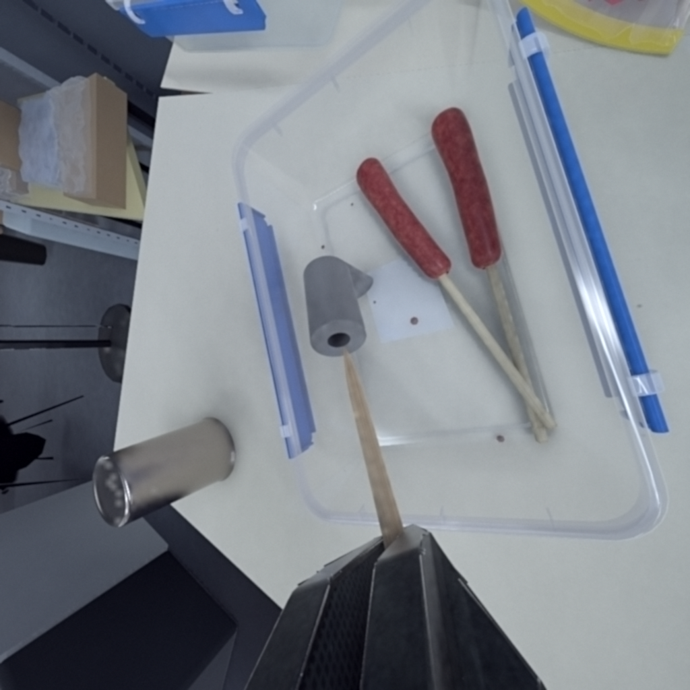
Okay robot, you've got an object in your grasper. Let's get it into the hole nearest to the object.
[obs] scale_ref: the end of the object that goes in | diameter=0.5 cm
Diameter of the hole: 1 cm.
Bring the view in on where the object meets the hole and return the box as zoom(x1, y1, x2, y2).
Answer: zoom(270, 300, 410, 440)
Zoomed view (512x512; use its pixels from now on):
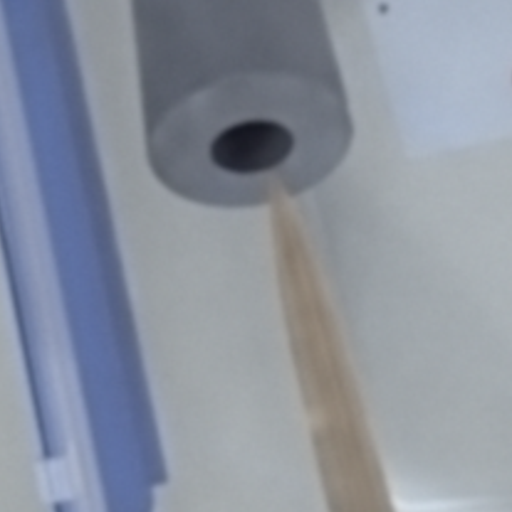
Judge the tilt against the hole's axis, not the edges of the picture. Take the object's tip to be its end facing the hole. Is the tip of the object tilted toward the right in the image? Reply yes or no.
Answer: no
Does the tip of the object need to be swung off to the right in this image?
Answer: Yes.
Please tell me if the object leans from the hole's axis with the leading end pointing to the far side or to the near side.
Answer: far side
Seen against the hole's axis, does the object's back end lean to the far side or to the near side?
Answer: near side
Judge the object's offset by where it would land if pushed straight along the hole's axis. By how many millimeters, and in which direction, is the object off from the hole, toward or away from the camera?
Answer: 4.4 mm toward the camera
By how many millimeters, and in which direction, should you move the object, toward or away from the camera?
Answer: 4.4 mm away from the camera
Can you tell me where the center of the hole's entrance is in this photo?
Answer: [252, 147]
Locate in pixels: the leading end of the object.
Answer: [271, 170]
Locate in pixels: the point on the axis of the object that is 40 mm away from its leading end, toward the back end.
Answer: [357, 493]
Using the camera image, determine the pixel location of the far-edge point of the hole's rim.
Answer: [257, 172]
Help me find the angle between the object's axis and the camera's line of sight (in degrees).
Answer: 41 deg
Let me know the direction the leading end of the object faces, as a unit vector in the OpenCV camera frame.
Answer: [-0.17, -0.63, 0.76]
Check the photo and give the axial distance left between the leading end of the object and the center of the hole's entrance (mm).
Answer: 7.1 mm
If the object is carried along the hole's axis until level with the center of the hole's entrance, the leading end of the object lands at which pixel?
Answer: [261, 121]
